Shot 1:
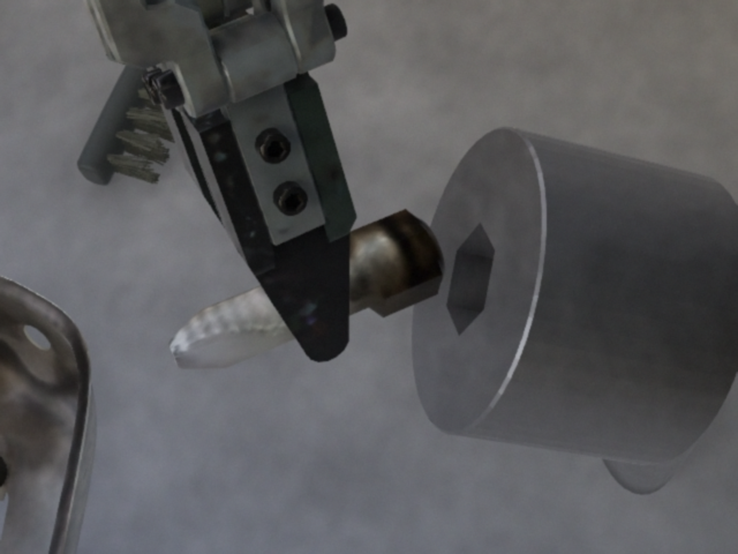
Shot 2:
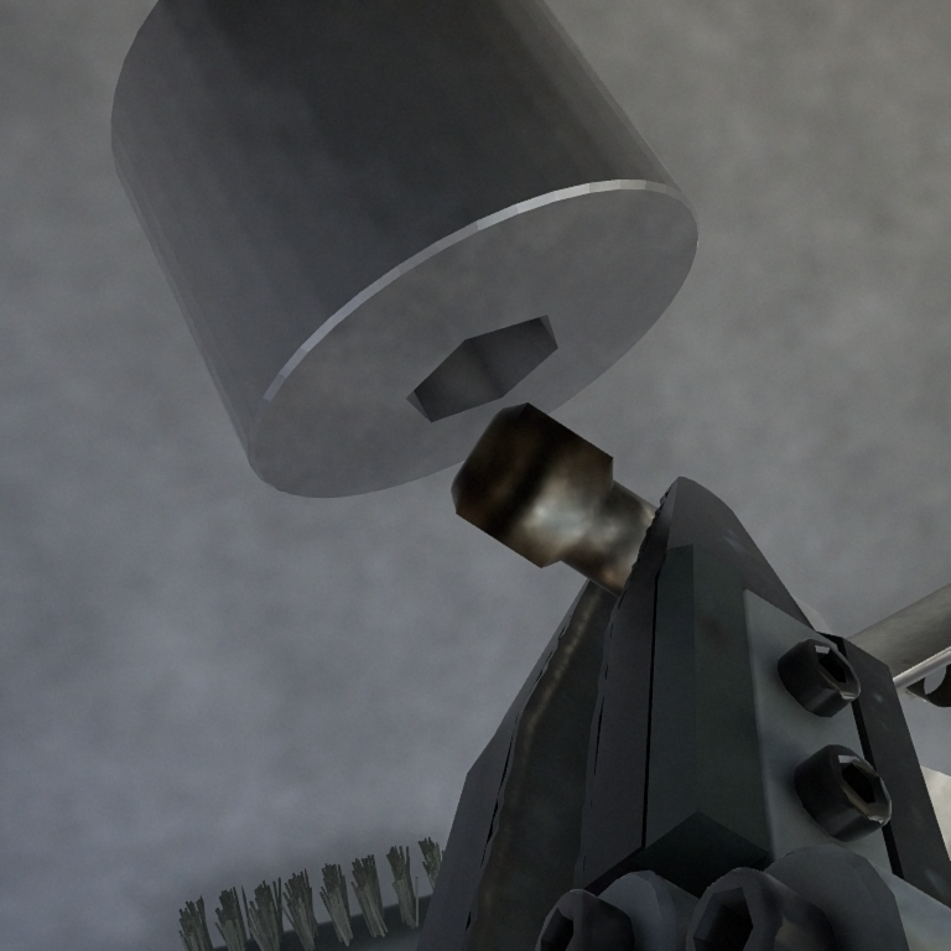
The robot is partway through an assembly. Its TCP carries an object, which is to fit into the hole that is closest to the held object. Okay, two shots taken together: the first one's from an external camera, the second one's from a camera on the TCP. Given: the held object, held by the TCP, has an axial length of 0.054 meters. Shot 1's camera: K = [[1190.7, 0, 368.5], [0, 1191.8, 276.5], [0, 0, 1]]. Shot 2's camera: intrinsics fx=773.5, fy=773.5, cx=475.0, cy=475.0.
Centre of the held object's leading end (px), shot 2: (473, 447)
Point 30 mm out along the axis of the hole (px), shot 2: (609, 584)
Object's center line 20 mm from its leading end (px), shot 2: (609, 534)
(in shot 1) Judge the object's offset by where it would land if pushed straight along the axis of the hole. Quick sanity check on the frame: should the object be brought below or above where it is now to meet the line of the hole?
Below
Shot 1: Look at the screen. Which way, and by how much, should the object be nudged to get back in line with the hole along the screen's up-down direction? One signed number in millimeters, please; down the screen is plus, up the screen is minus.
+4.6 mm
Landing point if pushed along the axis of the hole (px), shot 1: (467, 254)
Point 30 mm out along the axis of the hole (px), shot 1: (323, 249)
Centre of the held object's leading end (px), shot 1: (432, 247)
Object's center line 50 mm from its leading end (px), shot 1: (195, 346)
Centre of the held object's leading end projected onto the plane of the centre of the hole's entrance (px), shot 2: (445, 397)
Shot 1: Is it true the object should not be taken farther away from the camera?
Yes
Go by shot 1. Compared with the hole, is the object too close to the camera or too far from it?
Too far
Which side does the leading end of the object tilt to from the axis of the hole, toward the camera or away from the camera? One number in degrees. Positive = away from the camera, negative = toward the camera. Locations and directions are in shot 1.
0
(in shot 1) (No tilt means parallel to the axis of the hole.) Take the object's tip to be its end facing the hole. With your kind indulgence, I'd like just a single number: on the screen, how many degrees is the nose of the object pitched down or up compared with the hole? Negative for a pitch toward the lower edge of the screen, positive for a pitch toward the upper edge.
+33°
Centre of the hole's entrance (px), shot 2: (485, 372)
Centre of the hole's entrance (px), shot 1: (469, 279)
